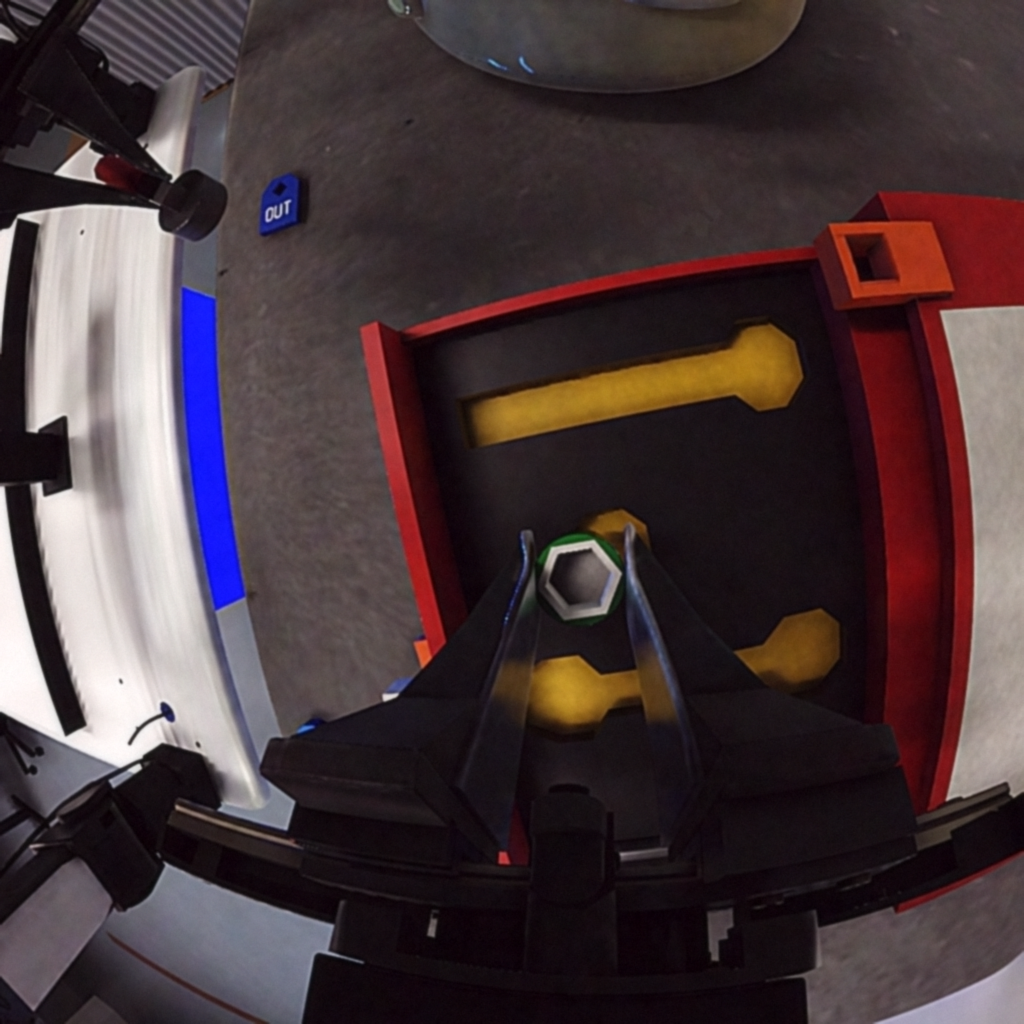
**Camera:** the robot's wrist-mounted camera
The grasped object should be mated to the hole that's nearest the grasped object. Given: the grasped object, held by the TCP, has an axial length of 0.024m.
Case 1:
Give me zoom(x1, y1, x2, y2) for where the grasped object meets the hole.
zoom(450, 470, 680, 700)
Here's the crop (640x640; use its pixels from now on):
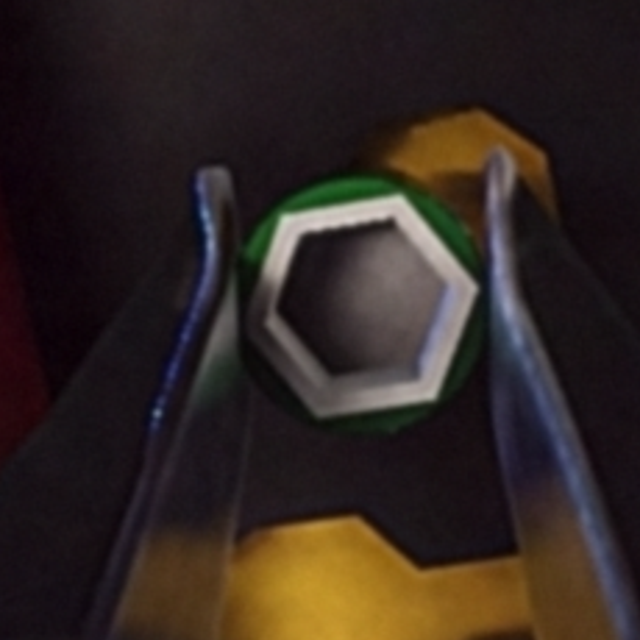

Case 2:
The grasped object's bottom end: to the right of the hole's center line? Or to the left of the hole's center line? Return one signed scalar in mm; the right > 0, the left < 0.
-8

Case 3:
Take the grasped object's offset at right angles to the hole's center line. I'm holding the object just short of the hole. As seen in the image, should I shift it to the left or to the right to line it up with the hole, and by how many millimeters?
To the right, 8 mm

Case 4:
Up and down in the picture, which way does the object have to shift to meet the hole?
Up

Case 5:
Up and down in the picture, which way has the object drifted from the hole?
Down

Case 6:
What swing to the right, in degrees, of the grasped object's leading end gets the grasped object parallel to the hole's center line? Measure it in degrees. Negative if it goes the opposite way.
1

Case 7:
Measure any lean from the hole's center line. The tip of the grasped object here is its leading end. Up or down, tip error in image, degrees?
Down 6°

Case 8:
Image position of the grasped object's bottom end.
(366, 274)

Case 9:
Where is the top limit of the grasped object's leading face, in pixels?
(369, 164)

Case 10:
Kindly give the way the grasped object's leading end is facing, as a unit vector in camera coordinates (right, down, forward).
[0.16, -0.01, 0.99]

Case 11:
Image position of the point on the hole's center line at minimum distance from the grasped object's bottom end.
(444, 242)

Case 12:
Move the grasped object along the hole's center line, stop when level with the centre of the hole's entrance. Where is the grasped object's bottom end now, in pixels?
(372, 250)

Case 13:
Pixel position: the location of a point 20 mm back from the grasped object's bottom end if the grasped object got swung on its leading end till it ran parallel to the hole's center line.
(354, 326)
